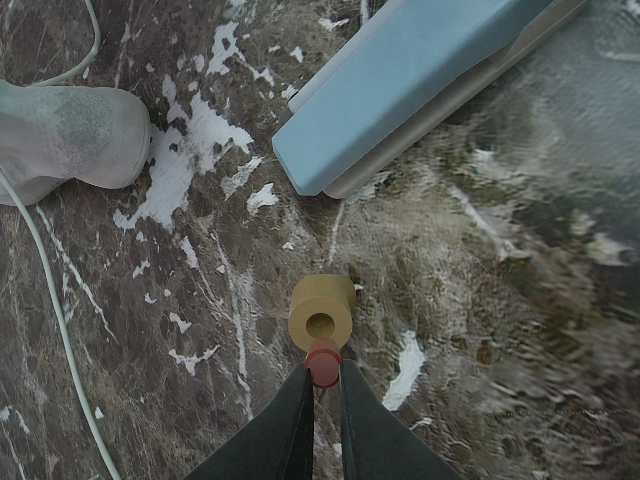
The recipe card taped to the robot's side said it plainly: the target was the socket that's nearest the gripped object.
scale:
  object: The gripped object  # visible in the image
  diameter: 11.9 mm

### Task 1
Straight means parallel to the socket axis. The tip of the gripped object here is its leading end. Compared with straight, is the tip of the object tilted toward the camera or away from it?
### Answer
The tip is tilted 22° away from the camera.

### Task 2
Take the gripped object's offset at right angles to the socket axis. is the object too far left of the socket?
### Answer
no

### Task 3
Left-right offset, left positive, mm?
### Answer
-1 mm
